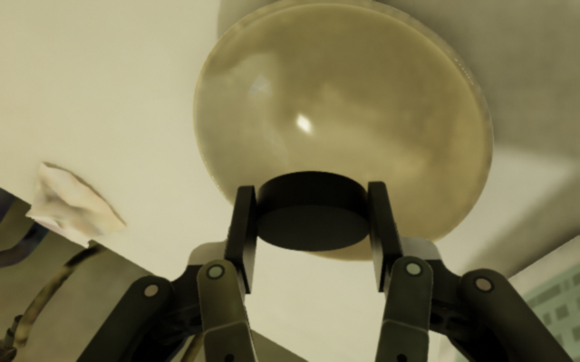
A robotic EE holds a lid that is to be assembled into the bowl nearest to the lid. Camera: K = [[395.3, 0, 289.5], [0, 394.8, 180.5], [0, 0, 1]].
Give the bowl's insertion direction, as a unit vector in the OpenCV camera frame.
[0.29, -0.60, 0.74]
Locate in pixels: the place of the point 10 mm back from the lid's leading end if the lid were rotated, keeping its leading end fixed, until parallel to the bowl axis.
(305, 215)
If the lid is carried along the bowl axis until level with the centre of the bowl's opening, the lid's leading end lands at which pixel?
(323, 170)
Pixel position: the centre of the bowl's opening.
(327, 158)
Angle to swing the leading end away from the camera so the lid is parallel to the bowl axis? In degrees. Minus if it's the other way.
17
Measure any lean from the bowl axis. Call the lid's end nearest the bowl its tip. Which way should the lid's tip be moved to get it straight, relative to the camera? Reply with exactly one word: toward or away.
away
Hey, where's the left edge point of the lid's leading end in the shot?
(255, 195)
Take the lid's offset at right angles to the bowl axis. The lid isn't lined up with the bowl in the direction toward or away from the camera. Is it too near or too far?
Too far
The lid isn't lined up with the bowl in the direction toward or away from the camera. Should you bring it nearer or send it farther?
Nearer
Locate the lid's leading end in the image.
(311, 200)
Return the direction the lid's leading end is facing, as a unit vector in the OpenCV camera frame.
[0.03, -0.86, 0.51]
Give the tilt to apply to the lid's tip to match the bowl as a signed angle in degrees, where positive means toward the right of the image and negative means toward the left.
+19°
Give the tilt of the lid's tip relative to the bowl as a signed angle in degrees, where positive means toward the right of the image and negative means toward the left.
-19°
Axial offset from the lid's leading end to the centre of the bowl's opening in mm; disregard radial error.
22.3 mm
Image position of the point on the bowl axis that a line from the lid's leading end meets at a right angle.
(315, 187)
